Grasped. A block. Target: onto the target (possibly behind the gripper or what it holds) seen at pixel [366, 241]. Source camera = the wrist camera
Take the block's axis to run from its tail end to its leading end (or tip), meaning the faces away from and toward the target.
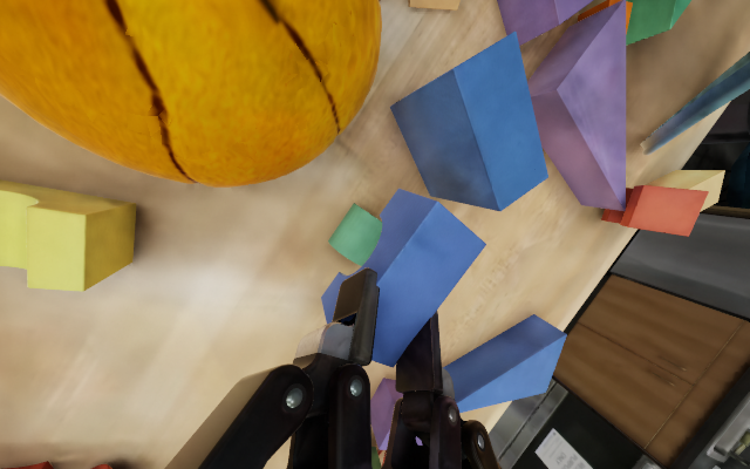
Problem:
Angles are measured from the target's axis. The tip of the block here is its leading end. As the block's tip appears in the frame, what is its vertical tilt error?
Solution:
Tip tilted up

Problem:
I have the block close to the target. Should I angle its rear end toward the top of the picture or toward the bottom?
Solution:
Top

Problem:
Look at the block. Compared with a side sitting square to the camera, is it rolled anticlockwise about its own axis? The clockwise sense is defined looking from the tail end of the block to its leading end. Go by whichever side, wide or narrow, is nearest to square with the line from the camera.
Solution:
Yes

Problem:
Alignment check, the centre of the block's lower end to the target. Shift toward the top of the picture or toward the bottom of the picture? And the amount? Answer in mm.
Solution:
Up, 0.1 mm

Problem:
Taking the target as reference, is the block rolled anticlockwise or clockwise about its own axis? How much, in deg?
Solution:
Clockwise, 1°
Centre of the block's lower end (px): (382, 258)
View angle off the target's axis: 23°
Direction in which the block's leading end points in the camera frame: [-0.33, -0.31, 0.89]
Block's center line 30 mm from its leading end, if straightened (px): (404, 280)
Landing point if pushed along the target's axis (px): (366, 241)
